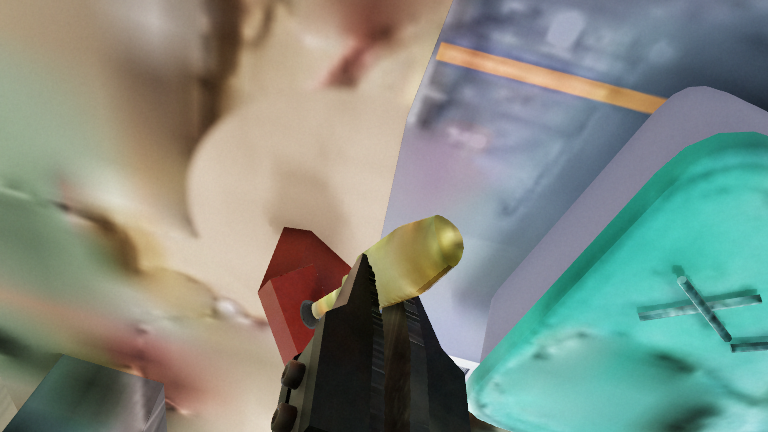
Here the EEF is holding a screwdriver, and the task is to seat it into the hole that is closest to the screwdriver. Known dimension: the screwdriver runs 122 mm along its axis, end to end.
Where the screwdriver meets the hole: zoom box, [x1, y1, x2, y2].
[270, 260, 370, 360]
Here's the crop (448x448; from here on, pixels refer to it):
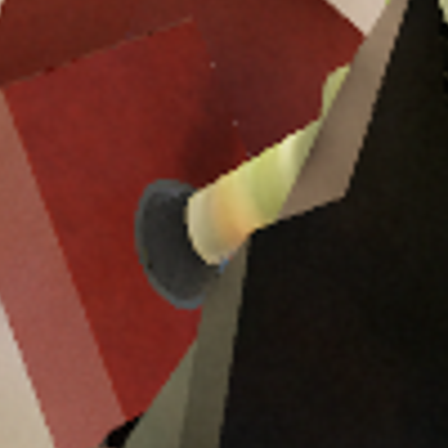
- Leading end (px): [206, 228]
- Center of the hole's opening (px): [181, 242]
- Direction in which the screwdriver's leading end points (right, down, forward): [-0.34, 0.27, 0.90]
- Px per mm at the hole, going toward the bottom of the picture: 11.3
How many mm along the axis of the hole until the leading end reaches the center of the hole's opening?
Hard to tell from nearly end-on: about 0 to 19 mm. A look from the side would settle it.
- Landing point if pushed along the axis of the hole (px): [202, 230]
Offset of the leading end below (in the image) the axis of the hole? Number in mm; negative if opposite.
-1
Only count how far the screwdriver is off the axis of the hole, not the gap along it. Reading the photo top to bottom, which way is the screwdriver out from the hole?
Toward the top
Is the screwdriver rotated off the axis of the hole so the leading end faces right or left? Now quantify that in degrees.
Left, 1°
